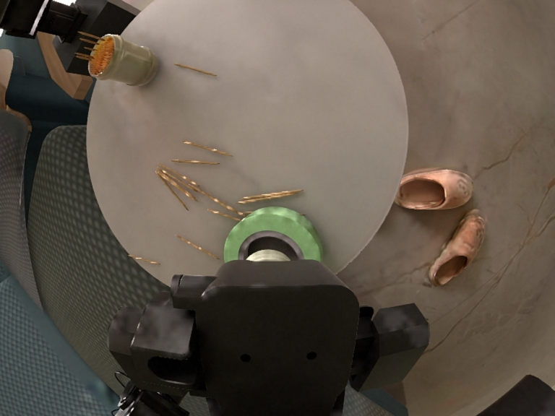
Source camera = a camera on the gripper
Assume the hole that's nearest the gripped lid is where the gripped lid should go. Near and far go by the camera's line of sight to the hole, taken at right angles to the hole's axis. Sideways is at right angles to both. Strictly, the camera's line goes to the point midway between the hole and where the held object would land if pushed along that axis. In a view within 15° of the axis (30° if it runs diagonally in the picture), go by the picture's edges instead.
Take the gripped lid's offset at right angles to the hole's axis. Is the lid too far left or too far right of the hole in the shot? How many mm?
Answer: Right, 2 mm
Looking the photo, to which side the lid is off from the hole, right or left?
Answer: Right
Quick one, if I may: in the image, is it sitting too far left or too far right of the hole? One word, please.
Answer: right
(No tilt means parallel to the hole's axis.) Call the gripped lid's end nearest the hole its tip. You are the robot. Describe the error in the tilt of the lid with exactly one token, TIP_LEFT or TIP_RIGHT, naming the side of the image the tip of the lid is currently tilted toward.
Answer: TIP_LEFT
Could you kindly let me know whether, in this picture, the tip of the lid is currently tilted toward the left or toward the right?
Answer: The tip is tilted toward the left.
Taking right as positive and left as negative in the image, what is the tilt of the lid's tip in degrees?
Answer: -14°
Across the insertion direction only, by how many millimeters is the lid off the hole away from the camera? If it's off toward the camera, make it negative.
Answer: +5 mm
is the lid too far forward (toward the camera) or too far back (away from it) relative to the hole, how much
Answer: too far back, 5 mm
